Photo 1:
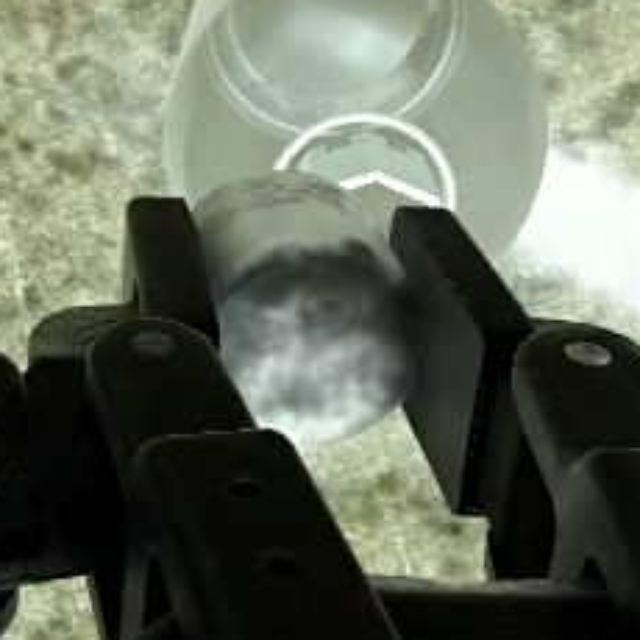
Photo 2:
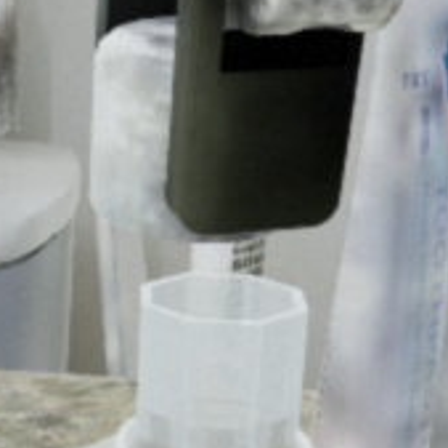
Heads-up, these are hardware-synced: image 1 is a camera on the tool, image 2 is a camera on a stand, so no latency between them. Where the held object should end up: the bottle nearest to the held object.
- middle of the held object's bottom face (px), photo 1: (275, 272)
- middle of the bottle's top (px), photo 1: (369, 252)
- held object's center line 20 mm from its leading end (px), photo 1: (303, 345)
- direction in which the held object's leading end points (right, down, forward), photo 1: [0.01, -0.35, 0.94]
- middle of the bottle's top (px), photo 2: (222, 295)
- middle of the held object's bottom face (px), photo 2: (192, 200)
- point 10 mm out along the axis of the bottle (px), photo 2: (227, 221)
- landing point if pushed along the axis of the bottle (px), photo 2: (188, 270)
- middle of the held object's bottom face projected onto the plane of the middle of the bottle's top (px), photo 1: (276, 244)
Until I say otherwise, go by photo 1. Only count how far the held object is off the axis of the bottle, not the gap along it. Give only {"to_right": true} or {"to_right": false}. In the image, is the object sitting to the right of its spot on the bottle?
{"to_right": false}
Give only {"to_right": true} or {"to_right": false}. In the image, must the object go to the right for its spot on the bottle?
{"to_right": true}
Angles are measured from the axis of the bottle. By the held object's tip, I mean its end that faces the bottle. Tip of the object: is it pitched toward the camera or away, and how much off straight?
Toward, 4.1°
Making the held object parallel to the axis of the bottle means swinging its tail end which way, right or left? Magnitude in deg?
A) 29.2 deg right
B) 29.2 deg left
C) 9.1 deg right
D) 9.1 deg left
D
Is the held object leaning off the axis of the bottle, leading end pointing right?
no
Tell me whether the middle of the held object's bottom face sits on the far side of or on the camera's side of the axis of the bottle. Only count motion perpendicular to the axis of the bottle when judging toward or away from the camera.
camera's side
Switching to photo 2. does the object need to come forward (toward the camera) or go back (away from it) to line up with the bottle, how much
forward, 11.5 mm
